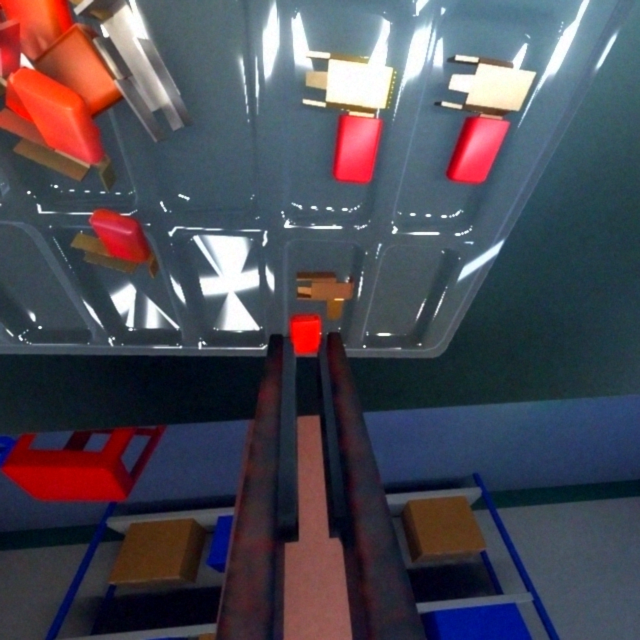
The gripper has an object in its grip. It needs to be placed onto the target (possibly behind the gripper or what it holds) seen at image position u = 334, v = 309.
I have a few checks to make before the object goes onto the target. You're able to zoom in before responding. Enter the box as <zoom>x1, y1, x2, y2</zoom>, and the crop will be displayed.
<zoom>250, 270, 380, 400</zoom>
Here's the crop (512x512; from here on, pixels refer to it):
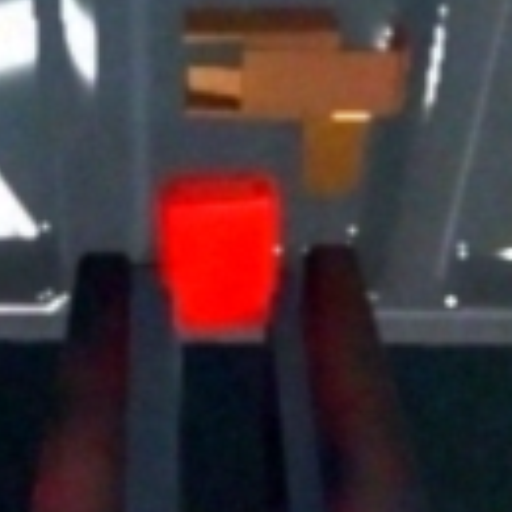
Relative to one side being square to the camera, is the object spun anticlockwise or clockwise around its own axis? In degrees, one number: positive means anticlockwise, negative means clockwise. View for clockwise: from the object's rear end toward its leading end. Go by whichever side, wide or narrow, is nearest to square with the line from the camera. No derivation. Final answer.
-1.5
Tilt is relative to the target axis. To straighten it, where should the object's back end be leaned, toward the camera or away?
It should be leaned away from the camera.
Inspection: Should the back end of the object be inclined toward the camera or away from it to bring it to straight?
The back end should be inclined 7.1° away from the camera.
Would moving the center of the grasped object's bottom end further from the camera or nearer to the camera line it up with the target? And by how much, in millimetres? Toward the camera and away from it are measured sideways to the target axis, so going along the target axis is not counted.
nearer, 2.6 mm
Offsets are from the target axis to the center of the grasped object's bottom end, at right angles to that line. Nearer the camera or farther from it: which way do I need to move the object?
Nearer the camera.
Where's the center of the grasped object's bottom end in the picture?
[218, 237]
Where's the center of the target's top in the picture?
[331, 154]
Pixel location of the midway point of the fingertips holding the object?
[219, 349]
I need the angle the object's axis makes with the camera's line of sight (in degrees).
34.3°
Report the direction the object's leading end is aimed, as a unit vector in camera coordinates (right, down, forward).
[-0.08, -0.53, 0.84]
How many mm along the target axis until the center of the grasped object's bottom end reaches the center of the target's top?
5.1 mm
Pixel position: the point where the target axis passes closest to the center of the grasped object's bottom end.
[339, 197]
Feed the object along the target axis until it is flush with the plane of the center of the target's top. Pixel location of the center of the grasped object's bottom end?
[216, 193]
